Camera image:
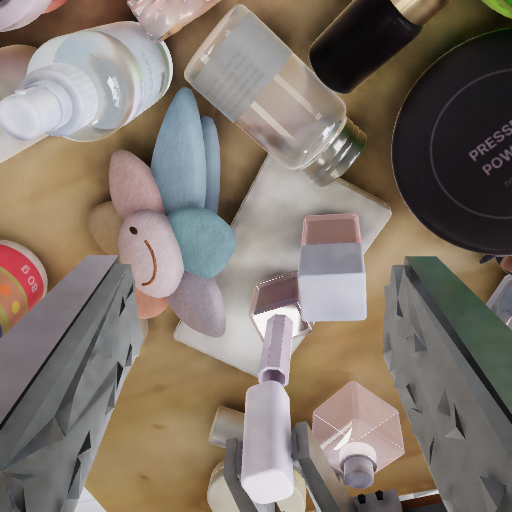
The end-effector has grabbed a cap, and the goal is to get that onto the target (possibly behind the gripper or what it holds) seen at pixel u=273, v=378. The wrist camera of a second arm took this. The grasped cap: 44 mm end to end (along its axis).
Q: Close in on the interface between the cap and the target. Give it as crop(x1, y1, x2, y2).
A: crop(180, 320, 370, 510)
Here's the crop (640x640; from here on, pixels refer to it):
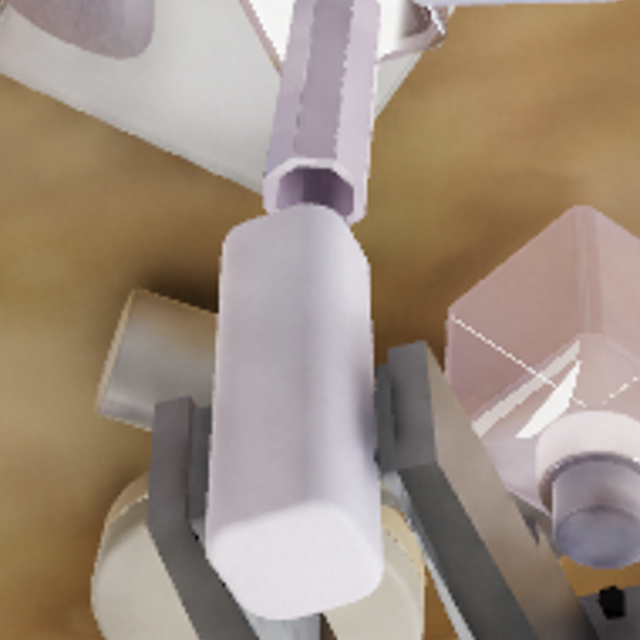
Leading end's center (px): (295, 257)
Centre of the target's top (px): (313, 197)
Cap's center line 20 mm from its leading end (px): (295, 384)
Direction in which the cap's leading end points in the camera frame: [0.02, -0.47, 0.88]
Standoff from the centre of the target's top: 15.3 mm
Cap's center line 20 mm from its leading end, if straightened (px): (277, 385)
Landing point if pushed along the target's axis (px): (307, 173)

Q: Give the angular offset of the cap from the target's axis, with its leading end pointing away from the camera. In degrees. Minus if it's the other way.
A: +1

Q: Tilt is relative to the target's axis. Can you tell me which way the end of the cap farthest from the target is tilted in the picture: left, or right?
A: Right

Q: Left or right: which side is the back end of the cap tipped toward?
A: Right

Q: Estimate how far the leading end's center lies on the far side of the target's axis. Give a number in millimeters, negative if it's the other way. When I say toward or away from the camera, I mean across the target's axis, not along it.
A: -4.0

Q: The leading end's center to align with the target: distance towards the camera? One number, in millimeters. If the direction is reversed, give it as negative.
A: -4.0
